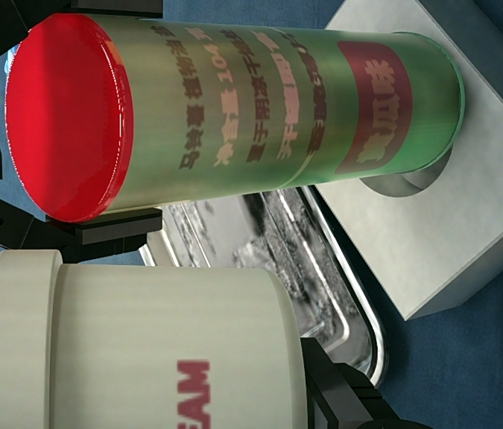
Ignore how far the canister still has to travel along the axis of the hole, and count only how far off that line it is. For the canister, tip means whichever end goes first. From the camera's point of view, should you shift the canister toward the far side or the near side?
The far side
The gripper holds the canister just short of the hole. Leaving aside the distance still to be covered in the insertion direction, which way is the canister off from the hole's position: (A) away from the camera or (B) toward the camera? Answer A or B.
B
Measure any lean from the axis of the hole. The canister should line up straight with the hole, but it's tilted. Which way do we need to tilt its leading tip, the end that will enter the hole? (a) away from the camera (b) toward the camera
b
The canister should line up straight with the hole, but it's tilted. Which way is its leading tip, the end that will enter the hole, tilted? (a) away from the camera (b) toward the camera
a
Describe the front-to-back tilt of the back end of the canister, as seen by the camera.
Leaning toward the camera
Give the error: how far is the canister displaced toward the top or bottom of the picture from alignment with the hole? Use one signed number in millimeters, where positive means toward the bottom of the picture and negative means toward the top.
-11.9 mm
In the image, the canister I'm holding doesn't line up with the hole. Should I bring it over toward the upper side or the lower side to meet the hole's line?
lower
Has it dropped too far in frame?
No
